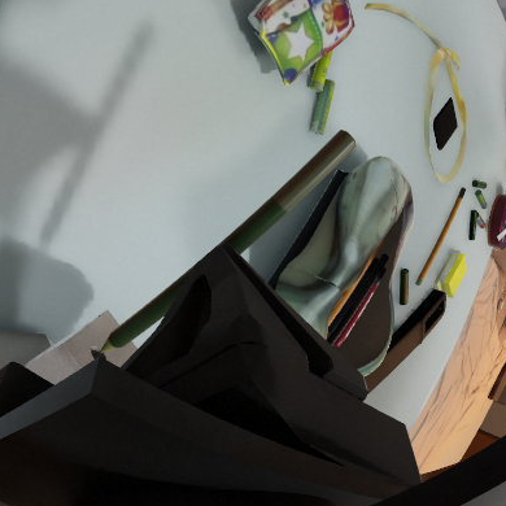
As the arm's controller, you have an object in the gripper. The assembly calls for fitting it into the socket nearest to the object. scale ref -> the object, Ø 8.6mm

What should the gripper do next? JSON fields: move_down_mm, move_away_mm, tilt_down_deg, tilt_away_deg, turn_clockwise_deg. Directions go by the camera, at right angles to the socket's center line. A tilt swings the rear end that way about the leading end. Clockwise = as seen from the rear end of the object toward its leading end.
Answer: {"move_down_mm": 1.0, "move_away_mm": -0.4, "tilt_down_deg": 4, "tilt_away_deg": 7, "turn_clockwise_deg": 0}
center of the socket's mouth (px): (98, 355)
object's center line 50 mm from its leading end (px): (179, 290)
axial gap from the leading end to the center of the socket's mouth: 2 mm
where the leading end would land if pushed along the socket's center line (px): (97, 353)
